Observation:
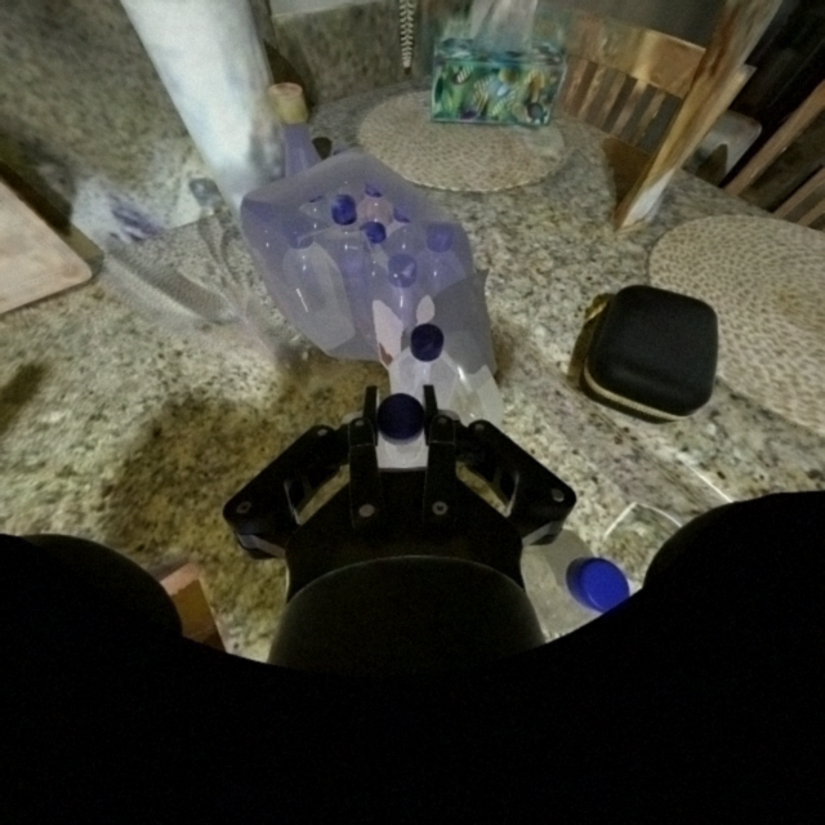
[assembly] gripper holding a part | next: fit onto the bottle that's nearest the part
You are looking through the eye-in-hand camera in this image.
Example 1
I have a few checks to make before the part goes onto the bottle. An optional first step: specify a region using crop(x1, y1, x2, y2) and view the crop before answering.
crop(350, 370, 480, 500)
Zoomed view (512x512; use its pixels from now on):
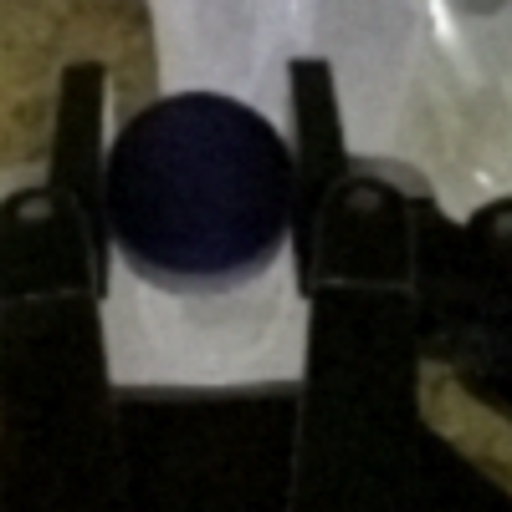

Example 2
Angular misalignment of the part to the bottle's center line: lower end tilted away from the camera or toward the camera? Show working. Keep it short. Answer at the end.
If it were straight, the part would be seen about 23° from end-on
It's seen about 16° from end-on
Its tail end leans 23 - 16 = 7° toward the camera, so its lower end points away from the camera
Final answer: Away

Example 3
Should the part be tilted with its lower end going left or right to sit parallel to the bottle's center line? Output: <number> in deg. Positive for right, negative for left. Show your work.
Lower end at [200, 211]
20 mm back along its center line: [197, 174]
If it were straight, that would be at [197, 160]
The difference has a component of 0.7 px left
At about 6.56 px/mm, that's 0.7 / 6.56 = 0.1 mm
Its tail end leans asin(0.1 / 20) = 0° that way
Final answer: 0
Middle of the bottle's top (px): [213, 262]
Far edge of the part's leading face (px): [197, 126]
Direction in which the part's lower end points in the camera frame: [-0.02, 0.32, 0.95]

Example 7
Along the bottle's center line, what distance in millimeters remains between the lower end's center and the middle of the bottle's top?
Hard to tell at this size: about 14 to 37 mm. A closer look would help.
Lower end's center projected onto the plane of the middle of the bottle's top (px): [202, 263]
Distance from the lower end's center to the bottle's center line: 2.1 mm
